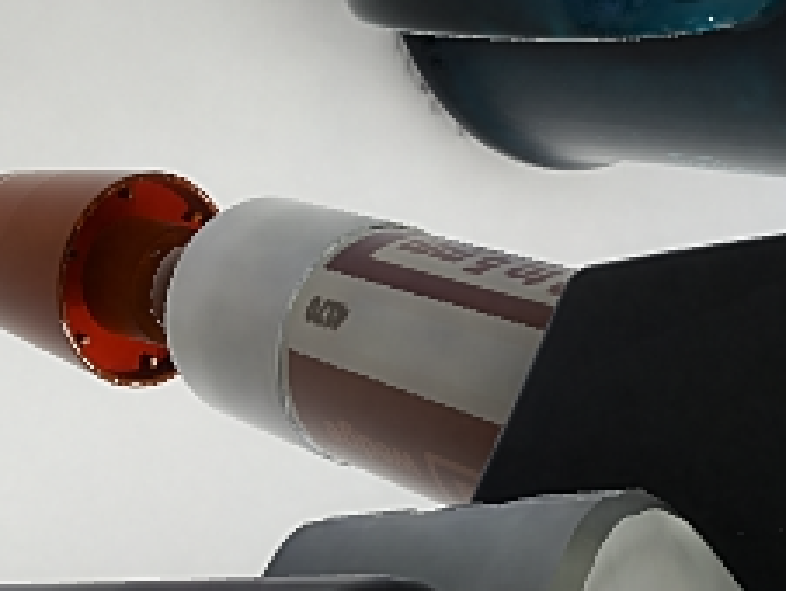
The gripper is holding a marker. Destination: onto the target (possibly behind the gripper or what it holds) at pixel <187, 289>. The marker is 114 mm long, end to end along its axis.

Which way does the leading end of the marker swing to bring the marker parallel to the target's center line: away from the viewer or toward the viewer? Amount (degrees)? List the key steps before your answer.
If it were straight, the marker would be seen about 41° from end-on
It's seen about 33° from end-on
Its tail end leans 41 - 33 = 8° toward the viewer, so its leading end points away from the viewer
So: toward, 8°

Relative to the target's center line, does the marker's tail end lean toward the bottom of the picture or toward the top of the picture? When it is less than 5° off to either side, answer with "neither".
neither

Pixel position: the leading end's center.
(262, 307)

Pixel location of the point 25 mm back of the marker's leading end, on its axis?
(453, 370)

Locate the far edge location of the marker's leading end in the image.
(351, 328)

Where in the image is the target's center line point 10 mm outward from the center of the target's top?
(263, 306)

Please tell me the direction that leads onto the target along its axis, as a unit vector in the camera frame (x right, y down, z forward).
[-0.60, -0.08, 0.79]

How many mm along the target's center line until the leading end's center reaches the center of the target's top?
10.3 mm

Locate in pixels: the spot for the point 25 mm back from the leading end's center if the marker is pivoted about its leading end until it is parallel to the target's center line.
(490, 360)

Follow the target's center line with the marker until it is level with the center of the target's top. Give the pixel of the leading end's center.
(184, 288)
